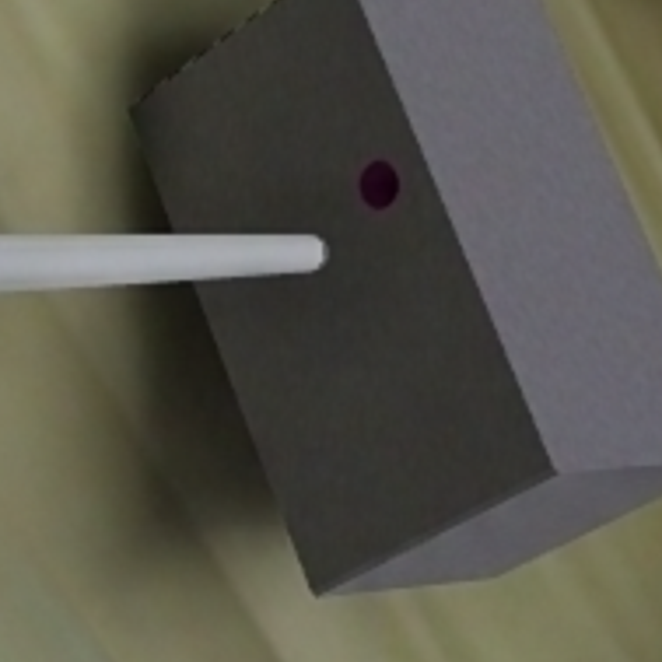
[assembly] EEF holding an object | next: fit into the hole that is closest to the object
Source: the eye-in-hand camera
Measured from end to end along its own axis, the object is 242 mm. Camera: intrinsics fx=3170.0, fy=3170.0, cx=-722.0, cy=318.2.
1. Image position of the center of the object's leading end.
(312, 253)
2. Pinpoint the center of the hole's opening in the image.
(379, 185)
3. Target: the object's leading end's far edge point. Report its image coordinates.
(295, 253)
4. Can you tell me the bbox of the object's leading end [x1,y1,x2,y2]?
[296, 234, 329, 271]
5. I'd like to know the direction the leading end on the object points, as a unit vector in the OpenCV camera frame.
[0.76, -0.03, 0.65]
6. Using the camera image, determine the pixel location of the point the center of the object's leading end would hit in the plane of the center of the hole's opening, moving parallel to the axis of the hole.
(419, 250)
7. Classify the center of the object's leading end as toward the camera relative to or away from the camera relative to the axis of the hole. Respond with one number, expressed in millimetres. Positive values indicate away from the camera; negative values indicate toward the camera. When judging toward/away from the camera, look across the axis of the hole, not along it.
-5.5
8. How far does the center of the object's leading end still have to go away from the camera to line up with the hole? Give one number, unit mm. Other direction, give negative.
5.5
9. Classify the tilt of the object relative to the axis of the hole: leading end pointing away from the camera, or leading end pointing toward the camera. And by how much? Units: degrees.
away, 10.6°
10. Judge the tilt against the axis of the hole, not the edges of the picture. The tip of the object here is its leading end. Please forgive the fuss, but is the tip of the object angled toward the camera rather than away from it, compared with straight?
No
